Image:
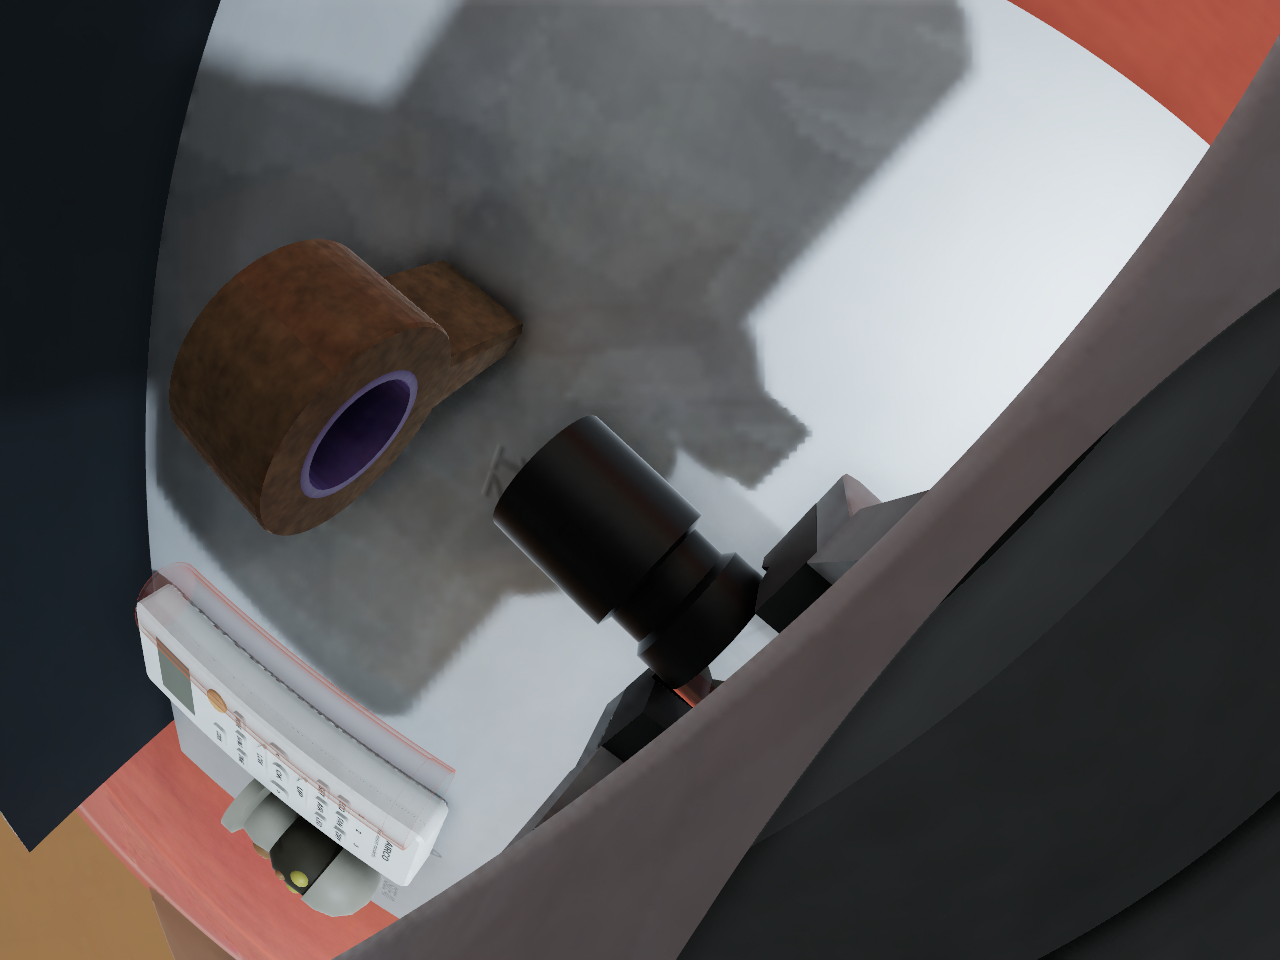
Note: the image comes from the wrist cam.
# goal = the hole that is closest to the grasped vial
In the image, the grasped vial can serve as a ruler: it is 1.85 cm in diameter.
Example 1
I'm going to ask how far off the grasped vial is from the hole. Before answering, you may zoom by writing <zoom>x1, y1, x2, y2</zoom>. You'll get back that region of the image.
<zoom>180, 170, 800, 790</zoom>
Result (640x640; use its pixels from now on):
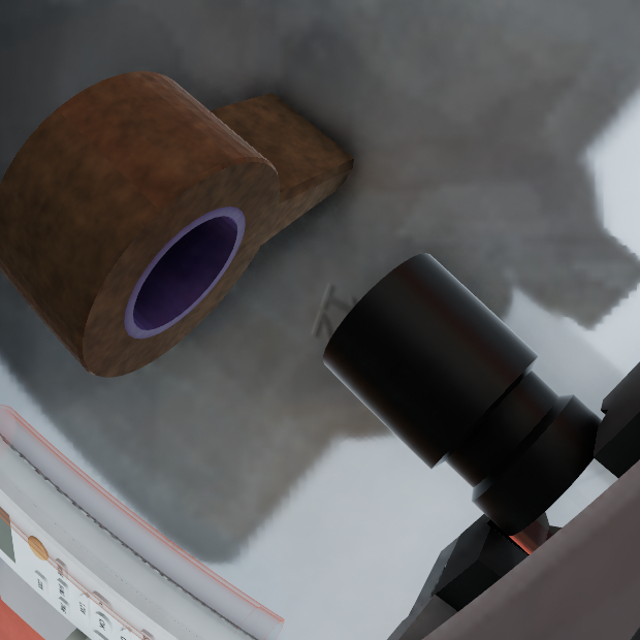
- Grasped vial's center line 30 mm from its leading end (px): (559,481)
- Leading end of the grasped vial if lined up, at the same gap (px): (314,391)
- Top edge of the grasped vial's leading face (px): (431,257)
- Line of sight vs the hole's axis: 67 degrees
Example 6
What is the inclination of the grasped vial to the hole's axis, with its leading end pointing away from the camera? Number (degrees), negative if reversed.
6
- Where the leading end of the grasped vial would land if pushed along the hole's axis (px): (242,193)
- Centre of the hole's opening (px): (186,274)
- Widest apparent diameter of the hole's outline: 144 px
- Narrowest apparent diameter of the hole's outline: 55 px
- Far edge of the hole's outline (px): (208,287)
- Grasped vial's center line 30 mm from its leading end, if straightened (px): (565,466)
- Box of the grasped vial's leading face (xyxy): [322, 253, 430, 364]
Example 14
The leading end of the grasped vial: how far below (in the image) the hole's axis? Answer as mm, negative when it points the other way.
-12.9
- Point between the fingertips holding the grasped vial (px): (604,473)
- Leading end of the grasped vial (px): (378,310)
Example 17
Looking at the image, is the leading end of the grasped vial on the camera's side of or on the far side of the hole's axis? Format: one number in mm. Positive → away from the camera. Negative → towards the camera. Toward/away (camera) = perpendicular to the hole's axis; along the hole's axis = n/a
-4.1
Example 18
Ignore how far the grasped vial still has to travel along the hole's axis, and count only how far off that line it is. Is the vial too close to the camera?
Yes.
